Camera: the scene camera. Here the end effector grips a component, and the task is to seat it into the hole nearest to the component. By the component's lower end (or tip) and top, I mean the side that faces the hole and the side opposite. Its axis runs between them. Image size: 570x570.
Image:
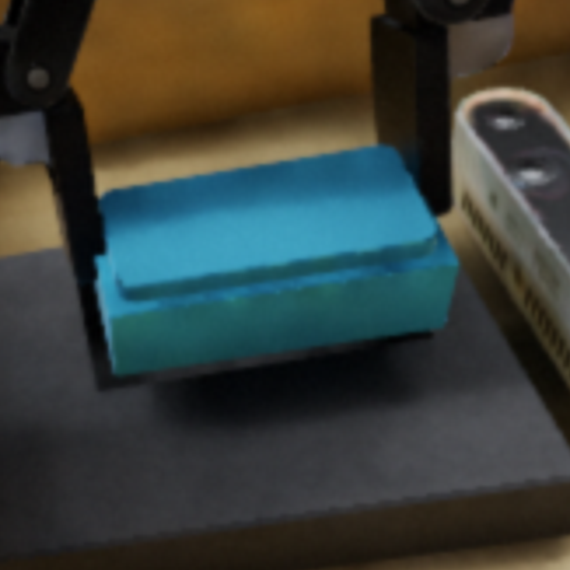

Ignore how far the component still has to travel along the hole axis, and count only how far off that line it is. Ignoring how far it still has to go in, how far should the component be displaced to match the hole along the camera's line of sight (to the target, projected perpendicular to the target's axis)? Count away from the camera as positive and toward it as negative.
+8.3 mm
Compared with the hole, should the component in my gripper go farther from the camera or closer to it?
It should go farther from the camera.
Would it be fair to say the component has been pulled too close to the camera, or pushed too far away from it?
pulled
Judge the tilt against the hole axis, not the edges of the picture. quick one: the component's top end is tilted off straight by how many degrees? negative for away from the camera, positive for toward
+6°
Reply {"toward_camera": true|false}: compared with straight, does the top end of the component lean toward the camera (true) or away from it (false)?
{"toward_camera": true}
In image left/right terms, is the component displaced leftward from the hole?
No
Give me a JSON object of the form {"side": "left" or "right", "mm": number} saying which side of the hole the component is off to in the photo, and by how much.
{"side": "right", "mm": 3.2}
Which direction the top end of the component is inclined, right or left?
It is inclined to the right.
